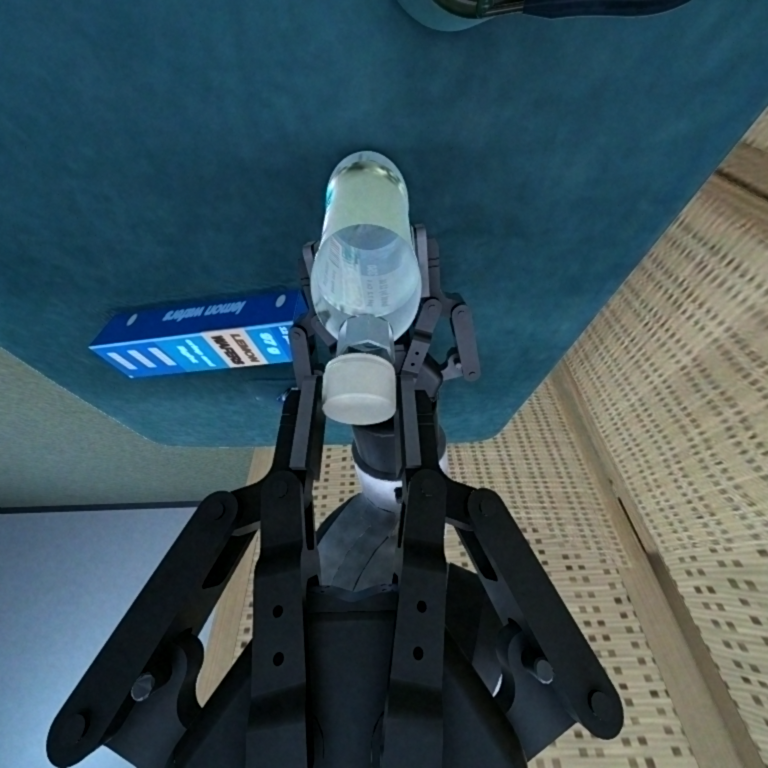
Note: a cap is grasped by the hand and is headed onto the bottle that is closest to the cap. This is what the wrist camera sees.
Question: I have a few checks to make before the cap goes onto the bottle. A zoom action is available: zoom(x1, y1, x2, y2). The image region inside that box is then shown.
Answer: zoom(310, 330, 430, 450)
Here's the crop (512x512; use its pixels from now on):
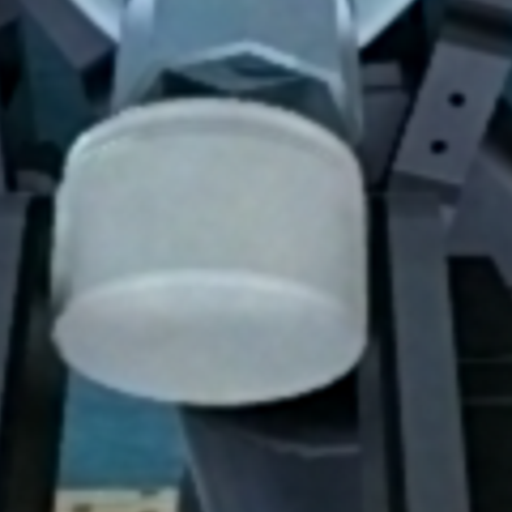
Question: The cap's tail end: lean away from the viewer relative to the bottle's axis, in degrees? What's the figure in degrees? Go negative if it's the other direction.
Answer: 6.5
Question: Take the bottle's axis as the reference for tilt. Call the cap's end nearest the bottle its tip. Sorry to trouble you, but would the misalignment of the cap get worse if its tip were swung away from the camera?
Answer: No
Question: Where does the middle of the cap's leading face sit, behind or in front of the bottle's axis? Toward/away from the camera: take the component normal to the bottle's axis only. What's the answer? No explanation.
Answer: Behind
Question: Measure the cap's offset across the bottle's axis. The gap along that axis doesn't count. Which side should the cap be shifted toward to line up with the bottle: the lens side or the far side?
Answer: the lens side
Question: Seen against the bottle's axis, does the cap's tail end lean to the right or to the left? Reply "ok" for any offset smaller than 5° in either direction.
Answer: ok
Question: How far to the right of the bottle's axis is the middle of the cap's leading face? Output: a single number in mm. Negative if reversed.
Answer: -2
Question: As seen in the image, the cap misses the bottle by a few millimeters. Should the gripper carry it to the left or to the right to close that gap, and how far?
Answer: To the right, 2 mm
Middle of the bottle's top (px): x=238, y=129
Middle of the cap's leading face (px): x=214, y=180
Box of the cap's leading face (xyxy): [65, 96, 360, 249]
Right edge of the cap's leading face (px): x=360, y=185
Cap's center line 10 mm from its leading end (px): x=211, y=267
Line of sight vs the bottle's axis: 49.8°
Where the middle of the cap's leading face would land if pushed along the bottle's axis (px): x=215, y=152
